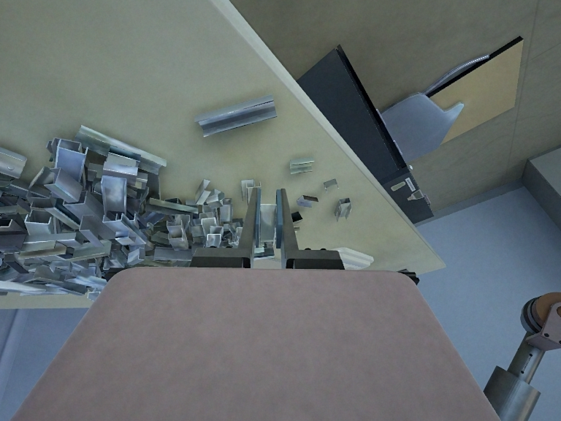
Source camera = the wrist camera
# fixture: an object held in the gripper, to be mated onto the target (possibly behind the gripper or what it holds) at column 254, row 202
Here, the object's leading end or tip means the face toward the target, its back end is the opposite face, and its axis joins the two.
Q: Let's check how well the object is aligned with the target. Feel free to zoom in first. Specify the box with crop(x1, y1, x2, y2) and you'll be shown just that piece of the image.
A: crop(210, 120, 350, 260)
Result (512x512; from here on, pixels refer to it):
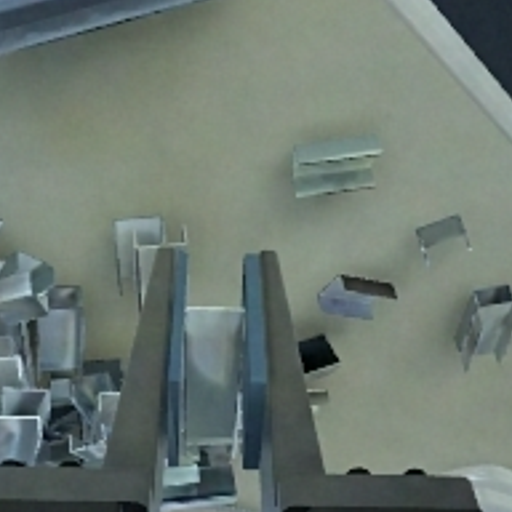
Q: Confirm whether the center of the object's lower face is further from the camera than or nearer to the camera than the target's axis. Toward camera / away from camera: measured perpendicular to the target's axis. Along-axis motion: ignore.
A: Nearer
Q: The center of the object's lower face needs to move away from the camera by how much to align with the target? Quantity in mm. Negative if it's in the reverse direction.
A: 21
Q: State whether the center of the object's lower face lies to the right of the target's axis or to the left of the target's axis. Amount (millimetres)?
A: 9 mm right
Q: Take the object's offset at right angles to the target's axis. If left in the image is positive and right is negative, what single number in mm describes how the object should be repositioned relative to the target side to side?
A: +9 mm
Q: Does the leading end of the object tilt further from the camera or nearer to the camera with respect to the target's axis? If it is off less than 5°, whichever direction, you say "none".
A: Further
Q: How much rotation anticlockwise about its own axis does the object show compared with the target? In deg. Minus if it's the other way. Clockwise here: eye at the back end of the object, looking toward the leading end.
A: 1
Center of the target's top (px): [162, 300]
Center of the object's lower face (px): [212, 377]
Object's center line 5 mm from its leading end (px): [212, 396]
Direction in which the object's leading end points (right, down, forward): [-0.01, -0.80, 0.60]
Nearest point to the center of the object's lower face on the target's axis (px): [179, 421]
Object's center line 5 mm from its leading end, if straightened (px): [215, 398]
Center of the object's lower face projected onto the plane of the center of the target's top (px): [190, 250]
